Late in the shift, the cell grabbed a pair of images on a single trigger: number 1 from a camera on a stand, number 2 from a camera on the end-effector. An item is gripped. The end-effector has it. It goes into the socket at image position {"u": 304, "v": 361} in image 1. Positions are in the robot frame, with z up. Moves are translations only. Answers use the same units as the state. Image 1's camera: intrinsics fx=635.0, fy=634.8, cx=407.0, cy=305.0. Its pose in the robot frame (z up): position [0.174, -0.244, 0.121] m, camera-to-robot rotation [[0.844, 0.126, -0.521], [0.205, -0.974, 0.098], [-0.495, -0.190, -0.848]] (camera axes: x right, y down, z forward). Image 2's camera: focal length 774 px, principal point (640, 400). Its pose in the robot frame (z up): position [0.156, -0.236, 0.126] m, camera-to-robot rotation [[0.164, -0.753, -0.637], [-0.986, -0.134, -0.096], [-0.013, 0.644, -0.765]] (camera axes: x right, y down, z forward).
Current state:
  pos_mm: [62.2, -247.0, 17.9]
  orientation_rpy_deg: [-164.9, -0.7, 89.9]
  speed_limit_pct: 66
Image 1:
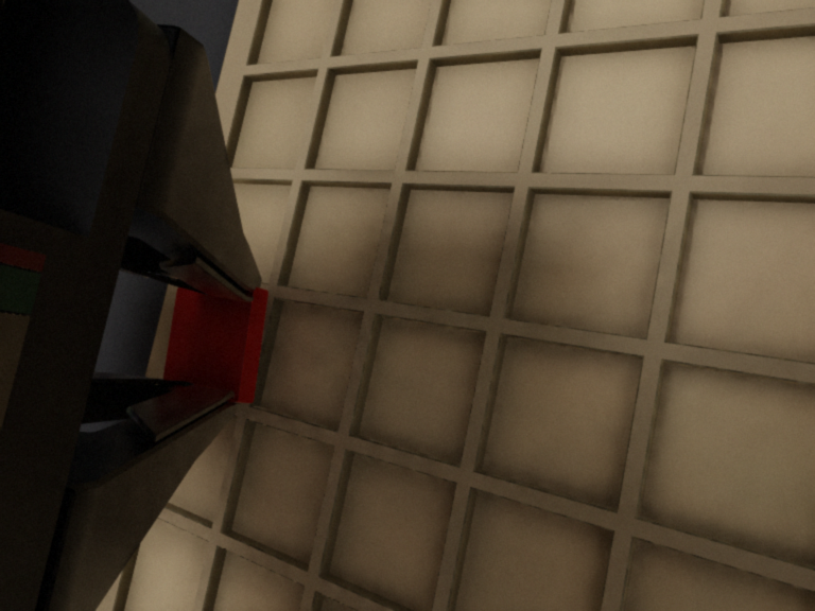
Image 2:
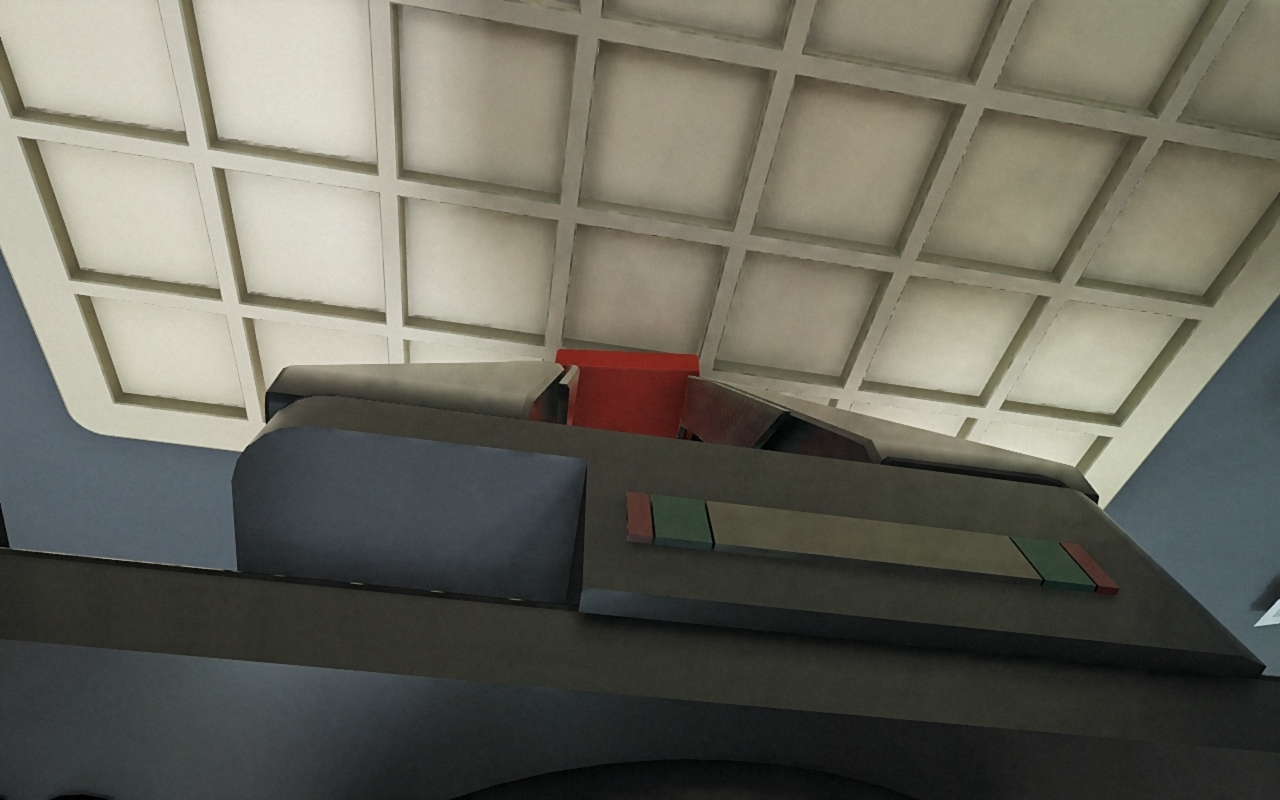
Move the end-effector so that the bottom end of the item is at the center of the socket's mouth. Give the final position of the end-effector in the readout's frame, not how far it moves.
[78.9, -246.9, 8.2]

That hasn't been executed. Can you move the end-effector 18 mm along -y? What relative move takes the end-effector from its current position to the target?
[0.0, -18.0, 0.0]

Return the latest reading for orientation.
[-164.9, -0.7, 89.9]
